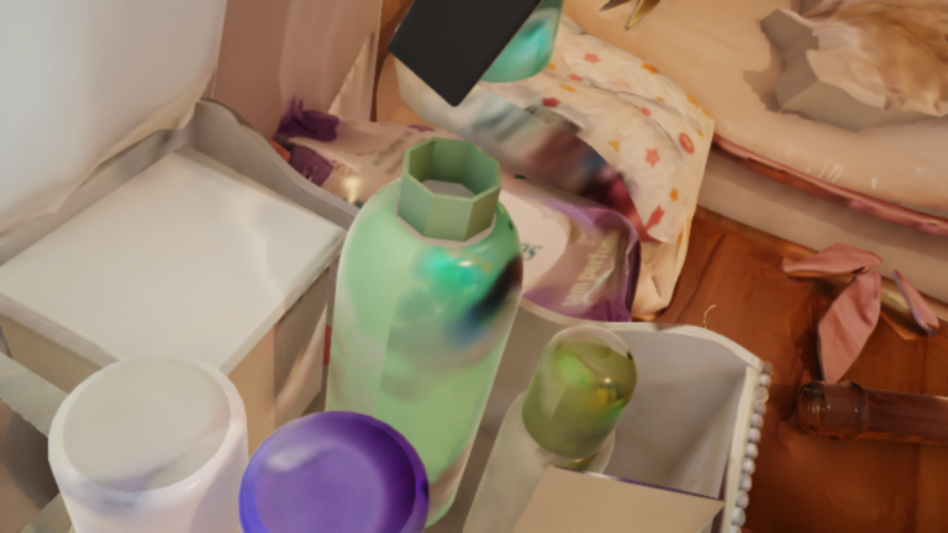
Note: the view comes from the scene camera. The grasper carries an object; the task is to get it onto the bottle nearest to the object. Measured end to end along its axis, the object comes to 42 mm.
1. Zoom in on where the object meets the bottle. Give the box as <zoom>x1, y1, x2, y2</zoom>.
<zoom>280, 0, 610, 330</zoom>
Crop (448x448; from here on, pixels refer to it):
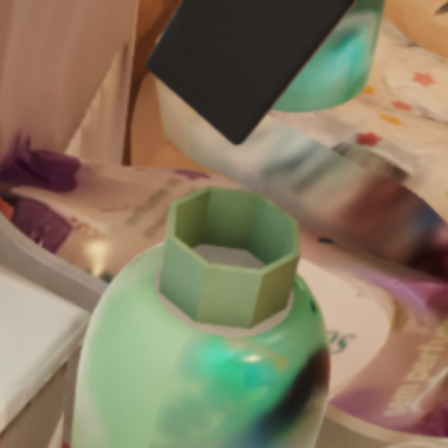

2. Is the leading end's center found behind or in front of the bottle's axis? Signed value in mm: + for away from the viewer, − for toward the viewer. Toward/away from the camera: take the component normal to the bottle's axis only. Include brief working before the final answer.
Leading end at (283, 61), bottle at (234, 228)
Gap along the axis ≈ 28.8 mm
Pushed straight on, it lands at (256, 186)
Its miss has a component of 45.4 px away from the viewer
Scale that way ≈ 2.91 px/mm
Offset = 45.4 / 2.91 = 15.6 mm
Answer: 15.6

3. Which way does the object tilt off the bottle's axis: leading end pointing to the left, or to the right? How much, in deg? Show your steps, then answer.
Leading end at (283, 61)
10 mm back along its center line: (289, 13)
If it were straight, that would be at (293, 12)
The difference has a component of 4.1 px to the left
At about 5.5 px/mm, that's 4.1 / 5.5 = 0.7 mm
Its top leans asin(0.7 / 10) = 4° that way, so its leading end points to the right
Answer: 4° right

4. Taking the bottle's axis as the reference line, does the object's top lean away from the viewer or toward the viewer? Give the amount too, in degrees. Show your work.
If it were straight, the object would be seen about 62° from end-on
It's seen about 58° from end-on
Its top leans 62 - 58 = 4° toward the viewer, so its leading end points away from the viewer
Answer: 4° toward
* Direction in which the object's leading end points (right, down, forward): [-0.10, 0.67, 0.74]
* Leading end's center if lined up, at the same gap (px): (260, 100)
